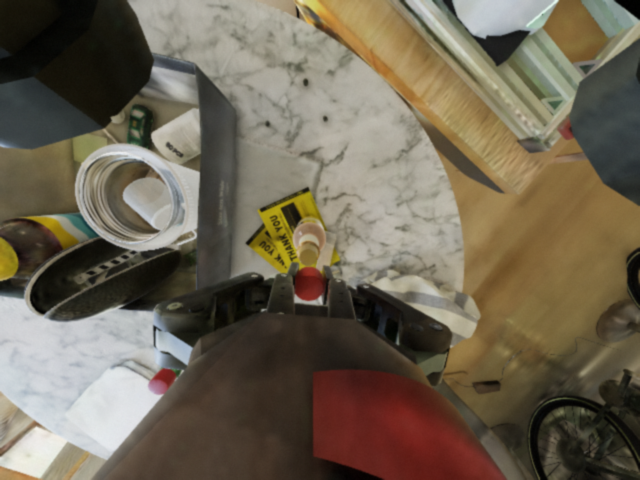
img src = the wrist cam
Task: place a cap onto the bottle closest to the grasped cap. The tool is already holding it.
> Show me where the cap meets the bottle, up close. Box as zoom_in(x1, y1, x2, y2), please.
zoom_in(250, 220, 350, 320)
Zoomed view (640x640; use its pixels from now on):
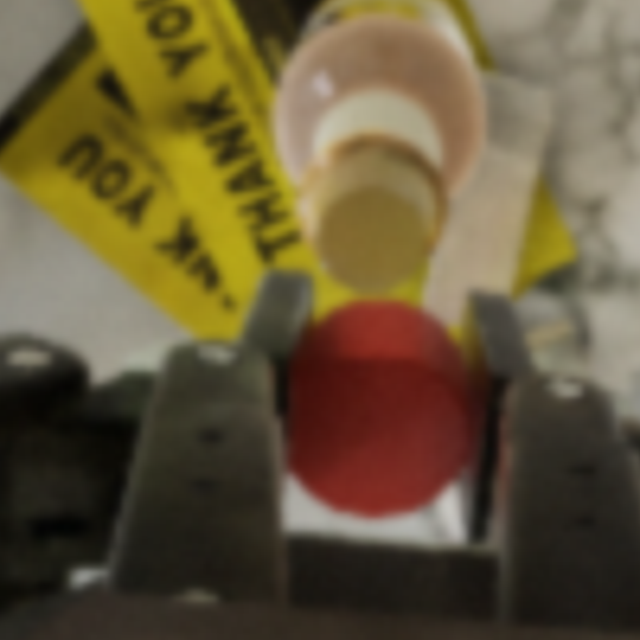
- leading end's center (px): (378, 375)
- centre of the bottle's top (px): (370, 241)
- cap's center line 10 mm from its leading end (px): (376, 418)
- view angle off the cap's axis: 32°
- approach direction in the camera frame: [-0.04, -0.23, 0.97]
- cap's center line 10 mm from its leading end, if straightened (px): (377, 409)
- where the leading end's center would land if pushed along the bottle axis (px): (381, 283)
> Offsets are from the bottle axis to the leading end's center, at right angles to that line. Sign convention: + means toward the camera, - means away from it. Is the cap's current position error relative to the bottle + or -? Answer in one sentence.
The error is -.
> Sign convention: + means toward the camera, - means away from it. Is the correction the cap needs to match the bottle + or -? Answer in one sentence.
The correction is +.
